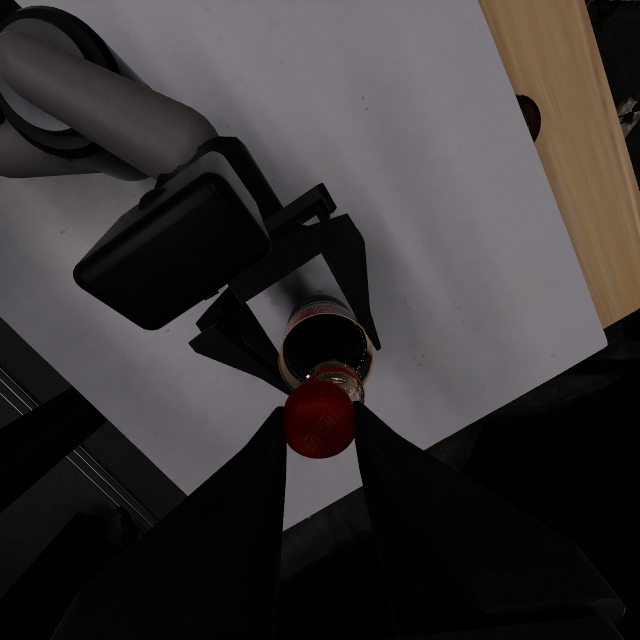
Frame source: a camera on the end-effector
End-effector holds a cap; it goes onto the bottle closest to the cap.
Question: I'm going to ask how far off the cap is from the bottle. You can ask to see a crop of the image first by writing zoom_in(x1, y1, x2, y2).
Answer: zoom_in(240, 330, 400, 490)
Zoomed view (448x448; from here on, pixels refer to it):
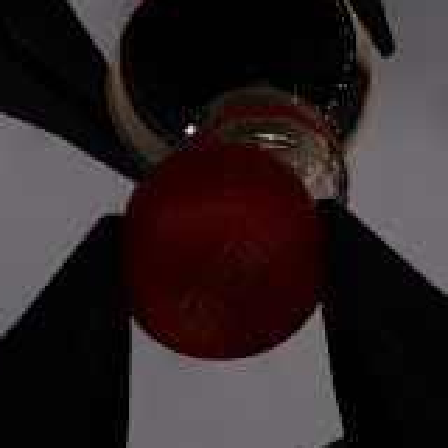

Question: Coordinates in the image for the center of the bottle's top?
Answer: (269, 231)

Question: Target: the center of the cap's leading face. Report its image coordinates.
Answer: (220, 226)

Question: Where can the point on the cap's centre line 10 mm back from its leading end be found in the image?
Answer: (224, 269)

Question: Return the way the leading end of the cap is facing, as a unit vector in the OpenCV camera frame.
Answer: [-0.06, -0.29, 0.96]

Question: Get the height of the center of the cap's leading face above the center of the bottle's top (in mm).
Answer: 1.2

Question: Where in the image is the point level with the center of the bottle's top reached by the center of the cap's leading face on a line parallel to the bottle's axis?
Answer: (219, 221)

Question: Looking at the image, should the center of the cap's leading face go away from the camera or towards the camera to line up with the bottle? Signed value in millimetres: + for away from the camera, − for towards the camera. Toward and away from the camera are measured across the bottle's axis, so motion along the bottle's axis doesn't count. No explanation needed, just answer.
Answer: 2.9

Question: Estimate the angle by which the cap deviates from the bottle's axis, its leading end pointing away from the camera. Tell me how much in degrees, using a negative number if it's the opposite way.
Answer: -2

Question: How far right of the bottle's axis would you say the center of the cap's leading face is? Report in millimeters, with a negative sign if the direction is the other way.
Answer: -7.4
